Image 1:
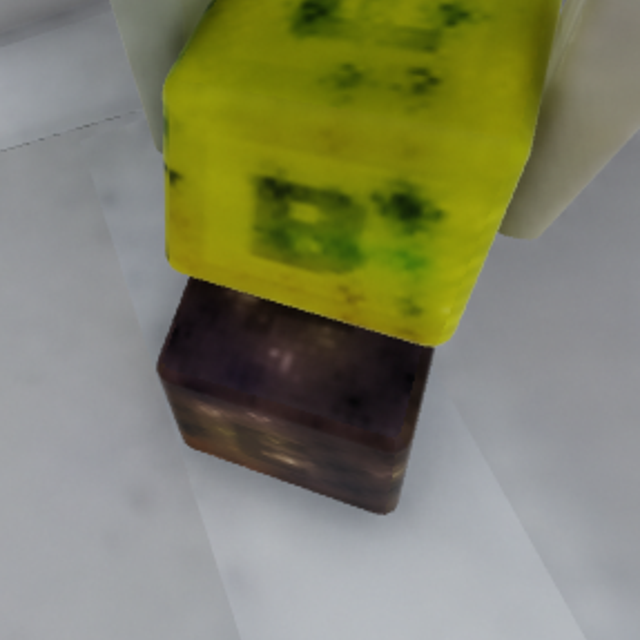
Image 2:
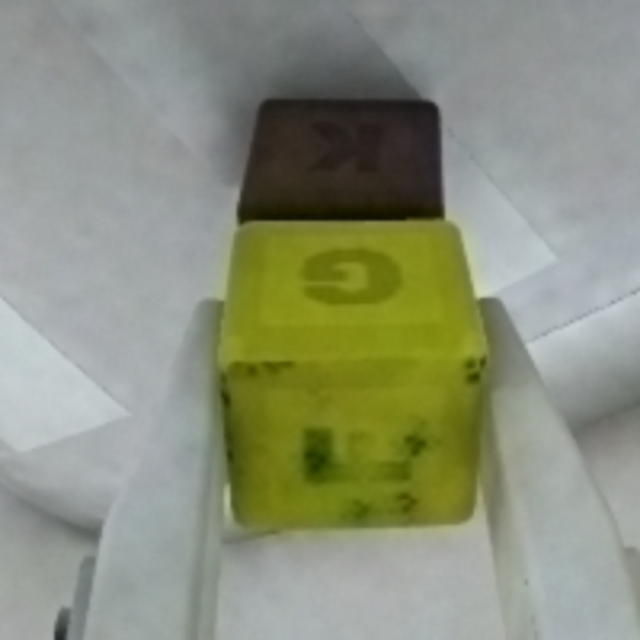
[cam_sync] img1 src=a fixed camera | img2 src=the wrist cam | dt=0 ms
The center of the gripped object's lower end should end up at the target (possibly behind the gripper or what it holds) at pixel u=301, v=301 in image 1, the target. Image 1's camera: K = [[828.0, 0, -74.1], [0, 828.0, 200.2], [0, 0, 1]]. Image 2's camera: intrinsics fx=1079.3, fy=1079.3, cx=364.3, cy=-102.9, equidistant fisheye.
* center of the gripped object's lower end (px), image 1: (326, 219)
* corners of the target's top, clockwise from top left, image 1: (222, 190), (456, 233), (404, 446), (153, 367)
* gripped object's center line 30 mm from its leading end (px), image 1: (358, 56)
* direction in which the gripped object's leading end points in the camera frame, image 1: [0.22, 0.67, 0.71]
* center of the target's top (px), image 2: (341, 286)
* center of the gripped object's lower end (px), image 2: (347, 306)
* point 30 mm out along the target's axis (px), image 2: (331, 413)
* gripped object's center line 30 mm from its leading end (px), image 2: (352, 422)
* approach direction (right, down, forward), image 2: [0.03, -0.40, 0.92]
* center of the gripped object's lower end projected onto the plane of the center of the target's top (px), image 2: (350, 256)
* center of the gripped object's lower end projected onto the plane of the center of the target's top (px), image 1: (326, 263)
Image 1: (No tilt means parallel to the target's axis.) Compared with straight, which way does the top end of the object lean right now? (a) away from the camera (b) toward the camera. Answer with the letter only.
a
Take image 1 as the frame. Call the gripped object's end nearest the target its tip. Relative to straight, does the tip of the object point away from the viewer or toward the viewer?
toward
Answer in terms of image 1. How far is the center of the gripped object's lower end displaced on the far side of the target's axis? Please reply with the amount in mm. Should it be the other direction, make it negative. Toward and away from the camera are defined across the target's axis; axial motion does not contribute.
+7.0
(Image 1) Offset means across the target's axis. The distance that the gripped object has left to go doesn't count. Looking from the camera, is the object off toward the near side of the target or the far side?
Far side
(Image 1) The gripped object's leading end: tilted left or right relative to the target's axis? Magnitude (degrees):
left, 7 degrees
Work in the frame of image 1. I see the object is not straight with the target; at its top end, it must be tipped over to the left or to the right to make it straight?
It must be tipped to the left.
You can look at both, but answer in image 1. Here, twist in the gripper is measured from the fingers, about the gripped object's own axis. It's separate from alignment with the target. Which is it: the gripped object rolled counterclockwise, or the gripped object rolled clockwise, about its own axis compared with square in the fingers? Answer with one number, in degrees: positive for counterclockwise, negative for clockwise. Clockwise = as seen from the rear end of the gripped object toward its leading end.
+1
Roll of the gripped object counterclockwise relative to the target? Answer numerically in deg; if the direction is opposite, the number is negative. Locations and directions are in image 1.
-1
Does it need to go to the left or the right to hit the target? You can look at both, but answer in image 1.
left
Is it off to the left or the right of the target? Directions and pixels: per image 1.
right
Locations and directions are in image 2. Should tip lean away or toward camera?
toward
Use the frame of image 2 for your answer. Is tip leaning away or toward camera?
away
